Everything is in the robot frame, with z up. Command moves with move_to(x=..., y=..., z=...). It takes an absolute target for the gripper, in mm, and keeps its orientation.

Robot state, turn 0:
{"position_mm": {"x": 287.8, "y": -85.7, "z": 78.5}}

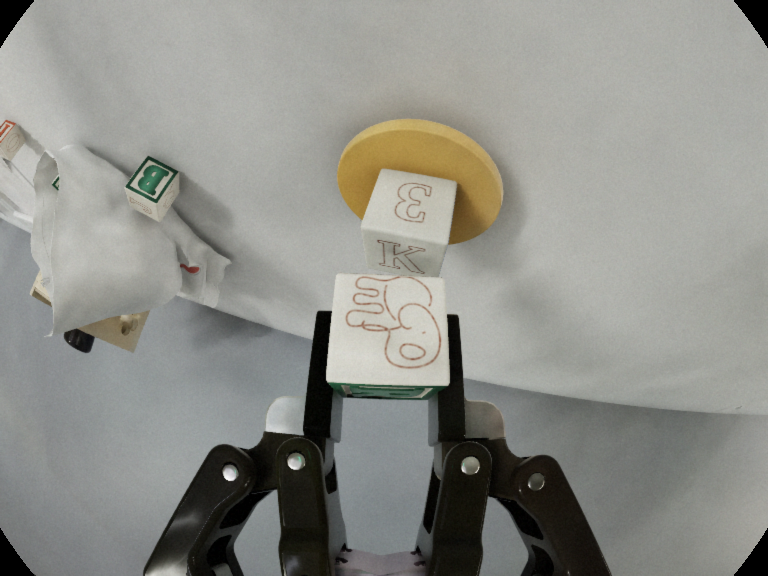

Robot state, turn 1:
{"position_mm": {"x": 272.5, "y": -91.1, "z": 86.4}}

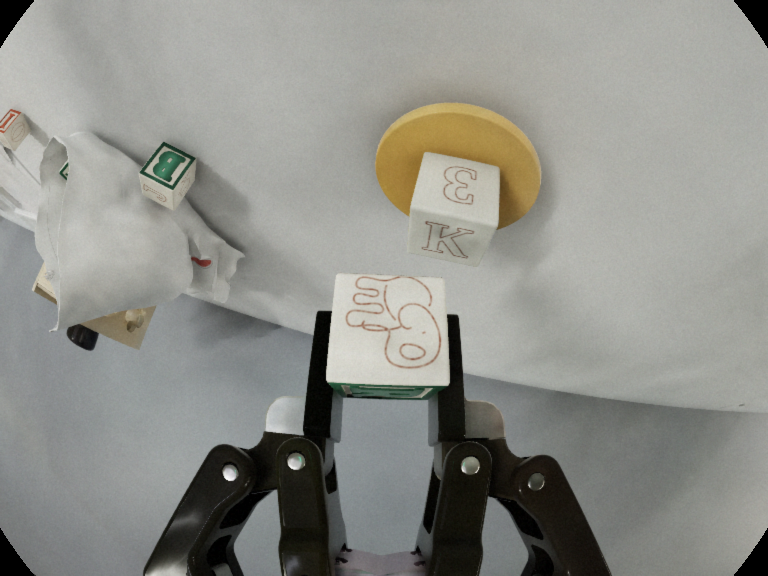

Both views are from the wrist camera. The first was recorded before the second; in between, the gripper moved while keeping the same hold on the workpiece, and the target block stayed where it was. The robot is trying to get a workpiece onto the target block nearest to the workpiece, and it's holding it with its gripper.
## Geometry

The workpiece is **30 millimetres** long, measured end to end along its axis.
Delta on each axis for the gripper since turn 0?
{"x": -15.3, "y": -5.4, "z": 7.9}
